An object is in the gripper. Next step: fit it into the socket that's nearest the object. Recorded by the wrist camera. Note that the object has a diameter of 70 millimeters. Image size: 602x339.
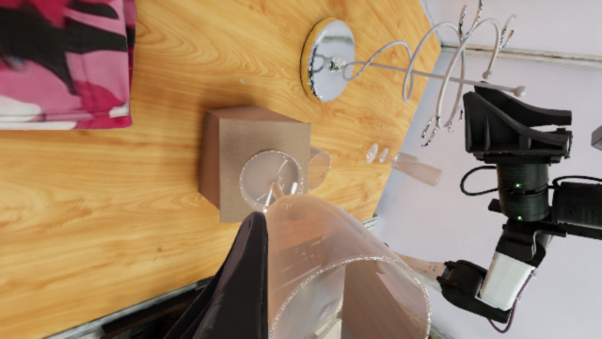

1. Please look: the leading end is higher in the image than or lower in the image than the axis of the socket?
Higher

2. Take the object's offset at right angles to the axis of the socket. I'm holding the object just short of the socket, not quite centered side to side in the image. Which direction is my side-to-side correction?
Rightward.

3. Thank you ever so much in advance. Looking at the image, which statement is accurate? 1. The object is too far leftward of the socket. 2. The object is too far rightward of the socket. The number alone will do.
1
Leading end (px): (272, 182)
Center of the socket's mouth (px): (270, 177)
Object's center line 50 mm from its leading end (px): (279, 194)
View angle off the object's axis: 14.4°
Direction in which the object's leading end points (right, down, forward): [-0.22, -0.17, 0.96]
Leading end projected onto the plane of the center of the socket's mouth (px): (268, 174)
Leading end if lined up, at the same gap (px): (274, 185)
